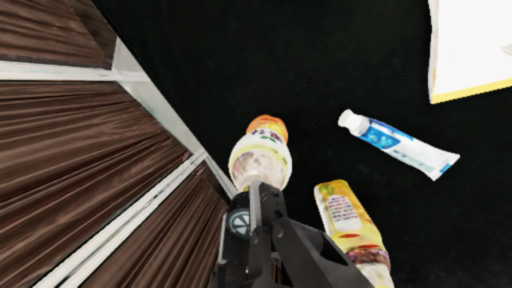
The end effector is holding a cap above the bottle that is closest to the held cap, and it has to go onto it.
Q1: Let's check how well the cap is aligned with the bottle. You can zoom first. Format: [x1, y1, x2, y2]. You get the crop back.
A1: [210, 160, 310, 260]
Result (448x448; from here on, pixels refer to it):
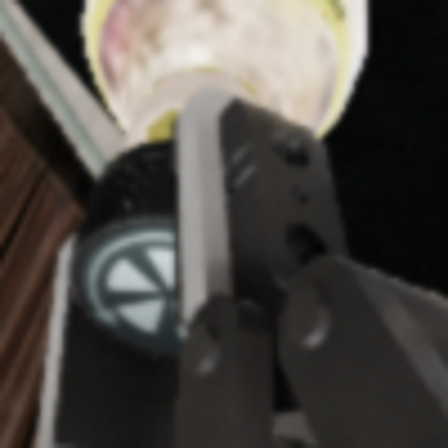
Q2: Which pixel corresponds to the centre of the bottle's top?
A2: (194, 164)
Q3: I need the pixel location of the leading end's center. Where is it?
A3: (186, 213)
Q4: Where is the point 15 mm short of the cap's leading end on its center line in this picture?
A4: (170, 288)
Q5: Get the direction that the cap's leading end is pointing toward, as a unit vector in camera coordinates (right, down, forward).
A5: [0.14, -0.45, 0.88]
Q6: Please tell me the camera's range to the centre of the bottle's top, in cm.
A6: 15.5 cm
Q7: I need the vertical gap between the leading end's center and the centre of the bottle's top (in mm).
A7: 10.5 mm
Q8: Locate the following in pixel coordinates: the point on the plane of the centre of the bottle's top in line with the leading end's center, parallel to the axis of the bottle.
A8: (194, 176)
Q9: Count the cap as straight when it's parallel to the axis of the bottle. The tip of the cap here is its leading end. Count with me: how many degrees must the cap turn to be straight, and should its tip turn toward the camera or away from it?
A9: 9 degrees, away from the camera.
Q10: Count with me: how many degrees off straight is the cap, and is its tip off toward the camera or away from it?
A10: 9 degrees, toward the camera.
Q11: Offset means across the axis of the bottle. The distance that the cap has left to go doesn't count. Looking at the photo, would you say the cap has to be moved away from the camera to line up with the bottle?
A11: No
